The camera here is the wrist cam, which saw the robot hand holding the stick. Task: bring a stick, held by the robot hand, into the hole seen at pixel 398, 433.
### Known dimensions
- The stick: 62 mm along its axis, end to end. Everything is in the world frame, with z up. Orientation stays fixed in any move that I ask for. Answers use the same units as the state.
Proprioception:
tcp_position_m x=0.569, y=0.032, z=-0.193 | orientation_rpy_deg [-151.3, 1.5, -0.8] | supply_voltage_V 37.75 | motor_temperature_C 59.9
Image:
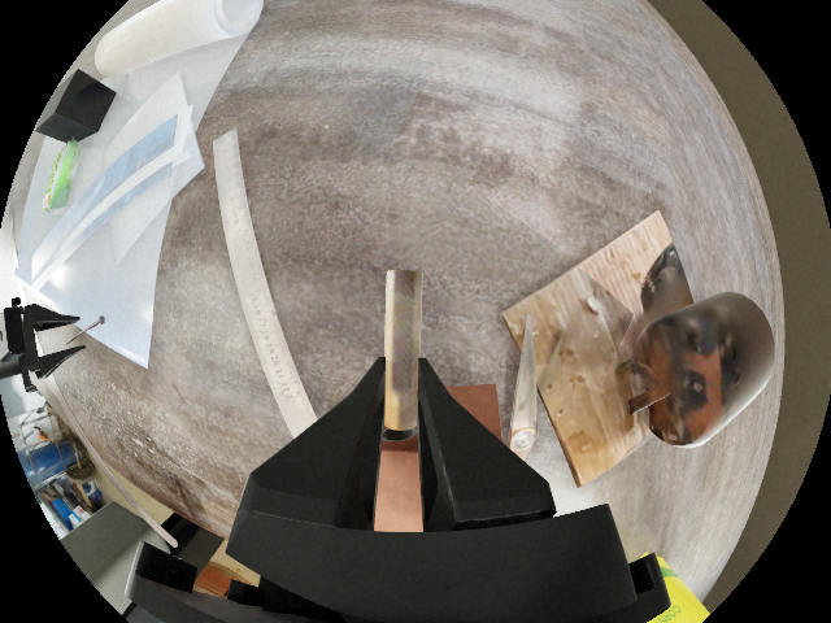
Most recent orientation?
[-151.3, 1.5, -0.8]

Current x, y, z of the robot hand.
x=0.569, y=0.032, z=-0.193
